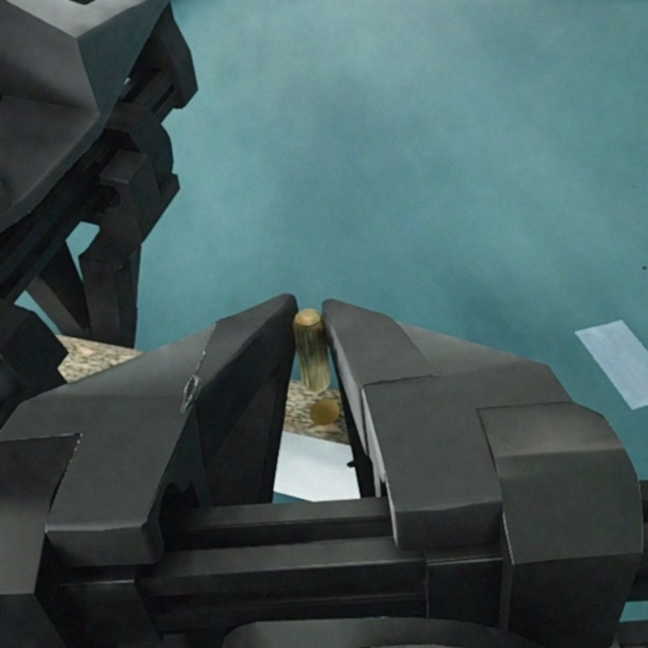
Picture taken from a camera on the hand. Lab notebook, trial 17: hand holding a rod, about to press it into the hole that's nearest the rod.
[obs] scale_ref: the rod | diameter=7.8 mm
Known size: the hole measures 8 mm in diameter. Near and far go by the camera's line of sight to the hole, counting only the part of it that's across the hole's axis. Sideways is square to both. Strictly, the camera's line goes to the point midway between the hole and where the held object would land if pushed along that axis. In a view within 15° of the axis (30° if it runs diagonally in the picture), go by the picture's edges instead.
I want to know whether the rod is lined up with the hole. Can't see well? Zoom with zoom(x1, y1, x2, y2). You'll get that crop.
zoom(230, 290, 400, 460)
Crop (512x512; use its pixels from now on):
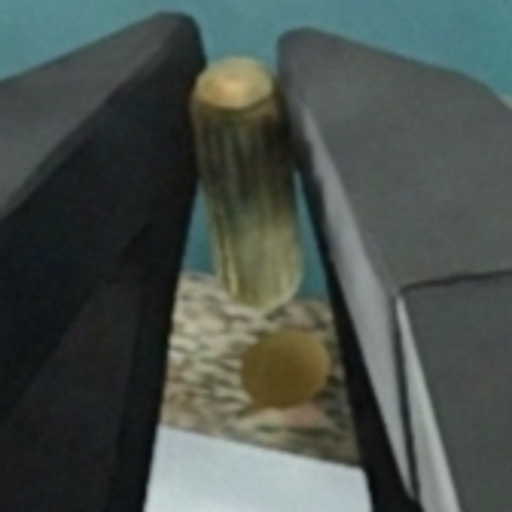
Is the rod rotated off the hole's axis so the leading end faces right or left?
left
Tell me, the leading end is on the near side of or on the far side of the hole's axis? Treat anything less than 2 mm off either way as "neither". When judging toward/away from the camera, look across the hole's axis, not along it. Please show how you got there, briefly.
Leading end at (261, 285), hole at (284, 369)
Gap along the axis ≈ 3.9 mm
Pushed straight in, it lands at (271, 307)
Its miss has a component of 61.3 px to the far side
Scale that way ≈ 9.51 px/mm
Offset = 61.3 / 9.51 = 6.4 mm
Final answer: far side
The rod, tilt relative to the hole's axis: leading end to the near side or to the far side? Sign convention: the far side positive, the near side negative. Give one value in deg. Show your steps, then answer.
Leading end at (261, 285)
20 mm back along its center line: (241, 123)
If it were straight, that would be at (206, 154)
The difference has a component of 18.4 px to the far side
At about 9.63 px/mm, that's 18.4 / 9.63 = 1.9 mm
Its tail end leans asin(1.9 / 20) = 5° that way, so its leading end points to the near side
Final answer: -5
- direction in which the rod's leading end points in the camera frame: [0.08, 0.72, 0.68]
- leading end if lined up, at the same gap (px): (274, 347)
